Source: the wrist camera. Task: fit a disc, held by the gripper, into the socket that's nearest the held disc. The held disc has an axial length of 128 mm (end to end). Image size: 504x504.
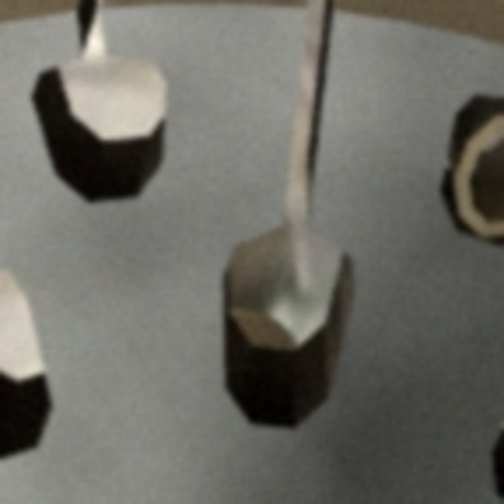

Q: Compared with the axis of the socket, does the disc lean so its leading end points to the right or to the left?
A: Left
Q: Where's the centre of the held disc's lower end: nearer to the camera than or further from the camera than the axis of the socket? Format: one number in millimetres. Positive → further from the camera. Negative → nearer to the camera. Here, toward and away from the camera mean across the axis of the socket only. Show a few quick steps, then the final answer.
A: Leading end at (239, 369), socket at (186, 259)
Gap along the axis ≈ 10.2 mm
Pushed straight in, it lands at (253, 308)
Its miss has a component of 31.1 px further from the camera
Scale that way ≈ 7.74 px/mm
Offset = 31.1 / 7.74 = 4.0 mm
=> +4.0
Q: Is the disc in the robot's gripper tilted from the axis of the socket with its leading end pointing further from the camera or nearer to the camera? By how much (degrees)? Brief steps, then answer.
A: Leading end at (239, 369)
20 mm back along its center line: (235, 457)
If it were straight, that would be at (210, 503)
The difference has a component of 44.8 px nearer to the camera
At about 8.37 px/mm, that's 44.8 / 8.37 = 5.4 mm
Its tail end leans asin(5.4 / 20) = 16° that way, so its leading end points further from the camera
=> Further, 16°
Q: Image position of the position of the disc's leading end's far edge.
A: (226, 428)
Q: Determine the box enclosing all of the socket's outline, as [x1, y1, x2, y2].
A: [69, 157, 304, 357]
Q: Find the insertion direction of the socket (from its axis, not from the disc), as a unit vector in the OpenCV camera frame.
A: [0.12, -0.39, 0.91]
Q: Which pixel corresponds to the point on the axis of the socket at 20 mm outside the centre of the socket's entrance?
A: (153, 379)
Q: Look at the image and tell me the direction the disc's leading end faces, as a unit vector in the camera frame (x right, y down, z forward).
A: [0.00, -0.15, 0.99]
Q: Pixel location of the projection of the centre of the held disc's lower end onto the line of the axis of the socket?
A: (169, 318)
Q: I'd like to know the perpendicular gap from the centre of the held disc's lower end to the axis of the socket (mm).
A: 9.1 mm
